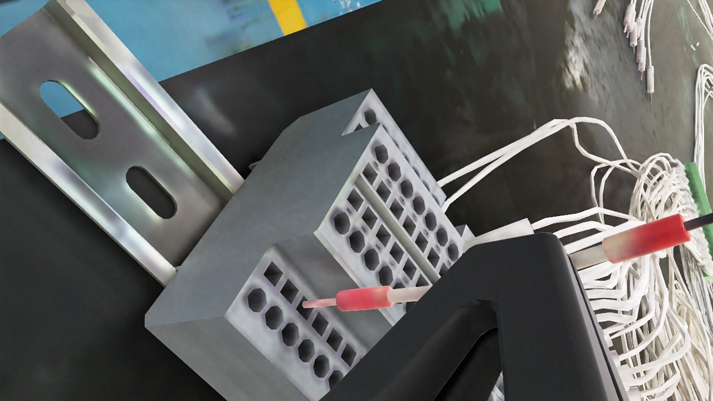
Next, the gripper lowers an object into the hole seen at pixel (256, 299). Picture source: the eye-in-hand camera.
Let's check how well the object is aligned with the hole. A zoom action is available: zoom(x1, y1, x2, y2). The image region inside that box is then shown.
zoom(230, 180, 450, 400)
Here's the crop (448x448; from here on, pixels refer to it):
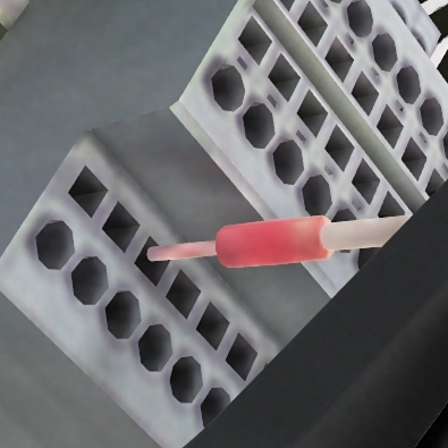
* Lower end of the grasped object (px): (150, 255)
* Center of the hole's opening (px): (54, 244)
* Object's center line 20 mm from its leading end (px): (319, 215)
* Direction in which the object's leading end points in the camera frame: [-0.77, 0.27, 0.58]
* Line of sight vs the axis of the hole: 39°
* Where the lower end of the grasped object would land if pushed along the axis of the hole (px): (139, 256)
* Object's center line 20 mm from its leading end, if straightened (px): (311, 230)
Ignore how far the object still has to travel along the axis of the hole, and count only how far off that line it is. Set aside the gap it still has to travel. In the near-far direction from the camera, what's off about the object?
It's too far from the camera.
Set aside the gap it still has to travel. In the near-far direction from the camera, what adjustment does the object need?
Move it nearer the camera.
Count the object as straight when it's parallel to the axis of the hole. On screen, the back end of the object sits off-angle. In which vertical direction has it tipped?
Up
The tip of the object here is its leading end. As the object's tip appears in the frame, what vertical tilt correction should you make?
Tip tilted up
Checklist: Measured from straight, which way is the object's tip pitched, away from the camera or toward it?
The tip is pitched 4° toward the camera.
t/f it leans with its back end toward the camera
false
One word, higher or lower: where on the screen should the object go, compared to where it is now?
higher
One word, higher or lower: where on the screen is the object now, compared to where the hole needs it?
lower
